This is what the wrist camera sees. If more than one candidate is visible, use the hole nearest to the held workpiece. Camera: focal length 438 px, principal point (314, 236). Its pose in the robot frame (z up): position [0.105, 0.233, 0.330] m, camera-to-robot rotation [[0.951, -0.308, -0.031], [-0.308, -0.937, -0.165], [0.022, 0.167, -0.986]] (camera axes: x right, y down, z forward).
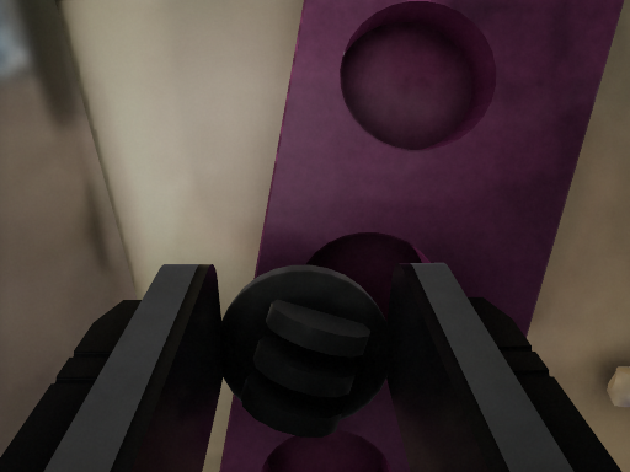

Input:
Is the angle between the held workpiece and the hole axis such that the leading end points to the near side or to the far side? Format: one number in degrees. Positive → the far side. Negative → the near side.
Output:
5
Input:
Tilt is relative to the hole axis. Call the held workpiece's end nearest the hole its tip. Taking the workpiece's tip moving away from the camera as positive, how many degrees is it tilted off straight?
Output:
5°
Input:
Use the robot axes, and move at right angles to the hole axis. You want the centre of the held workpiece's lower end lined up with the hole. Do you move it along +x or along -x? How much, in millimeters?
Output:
+x, 14 mm
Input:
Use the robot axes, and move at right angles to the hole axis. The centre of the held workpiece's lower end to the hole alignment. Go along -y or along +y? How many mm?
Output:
-y, 1 mm
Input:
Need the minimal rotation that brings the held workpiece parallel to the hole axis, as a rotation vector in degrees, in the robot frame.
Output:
[4, -2, 0]
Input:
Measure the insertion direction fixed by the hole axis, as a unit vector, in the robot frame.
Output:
[0.00, 0.00, -1.00]
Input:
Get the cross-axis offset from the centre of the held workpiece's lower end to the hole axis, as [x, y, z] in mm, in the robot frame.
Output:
[13.6, -1.3, 0.0]
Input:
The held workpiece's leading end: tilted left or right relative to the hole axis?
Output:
left
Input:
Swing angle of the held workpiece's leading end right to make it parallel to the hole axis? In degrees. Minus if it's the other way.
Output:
2
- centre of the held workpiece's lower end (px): (304, 334)
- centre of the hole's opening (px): (369, 297)
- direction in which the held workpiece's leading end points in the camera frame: [-0.03, -0.08, 1.00]
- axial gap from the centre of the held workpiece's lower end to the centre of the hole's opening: 13 mm
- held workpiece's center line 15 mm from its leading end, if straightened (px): (304, 374)
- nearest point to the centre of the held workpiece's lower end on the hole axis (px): (379, 318)
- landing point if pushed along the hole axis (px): (304, 311)
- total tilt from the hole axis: 5°
